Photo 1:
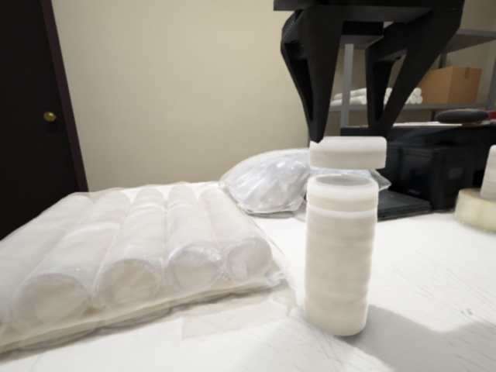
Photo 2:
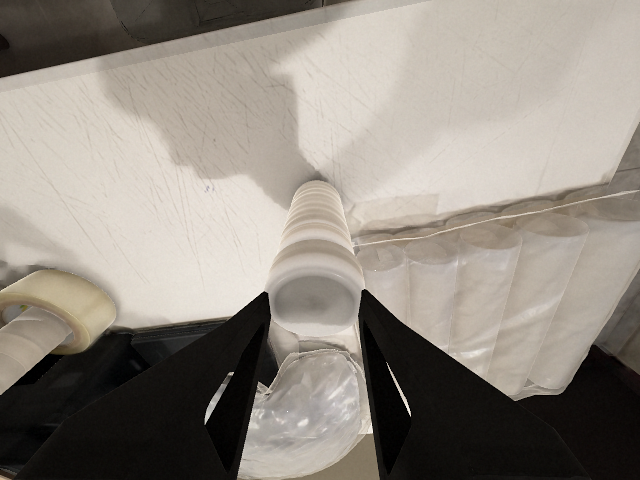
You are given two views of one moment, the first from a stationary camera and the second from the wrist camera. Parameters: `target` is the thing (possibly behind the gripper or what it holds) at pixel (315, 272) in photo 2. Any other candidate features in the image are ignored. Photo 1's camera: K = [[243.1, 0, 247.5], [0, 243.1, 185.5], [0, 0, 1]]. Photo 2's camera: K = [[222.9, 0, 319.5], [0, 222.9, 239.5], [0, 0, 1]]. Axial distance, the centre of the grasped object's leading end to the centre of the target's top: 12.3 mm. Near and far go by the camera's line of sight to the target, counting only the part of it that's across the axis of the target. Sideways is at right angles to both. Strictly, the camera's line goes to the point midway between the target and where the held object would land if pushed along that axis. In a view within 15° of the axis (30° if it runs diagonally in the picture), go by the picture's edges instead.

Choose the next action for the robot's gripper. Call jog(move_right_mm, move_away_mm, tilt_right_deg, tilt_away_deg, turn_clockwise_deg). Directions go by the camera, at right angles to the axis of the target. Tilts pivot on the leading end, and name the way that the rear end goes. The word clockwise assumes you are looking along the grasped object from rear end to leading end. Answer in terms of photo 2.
jog(-0.6, 4.6, 1, -2, 0)
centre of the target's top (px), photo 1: (341,179)
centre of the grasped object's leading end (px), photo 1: (344,164)
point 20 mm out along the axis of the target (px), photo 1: (343,154)
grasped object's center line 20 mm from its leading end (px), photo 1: (346,138)
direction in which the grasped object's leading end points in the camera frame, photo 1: [0.01, 0.98, 0.20]
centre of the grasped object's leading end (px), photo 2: (316,278)
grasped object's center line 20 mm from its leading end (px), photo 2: (314,305)
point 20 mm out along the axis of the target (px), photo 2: (314,294)
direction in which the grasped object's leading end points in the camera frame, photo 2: [0.02, -0.52, 0.85]
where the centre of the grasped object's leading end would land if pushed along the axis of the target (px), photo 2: (316,266)
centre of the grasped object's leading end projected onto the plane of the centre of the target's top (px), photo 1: (343,180)
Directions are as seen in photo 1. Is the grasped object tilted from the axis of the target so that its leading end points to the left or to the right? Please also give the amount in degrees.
0 deg
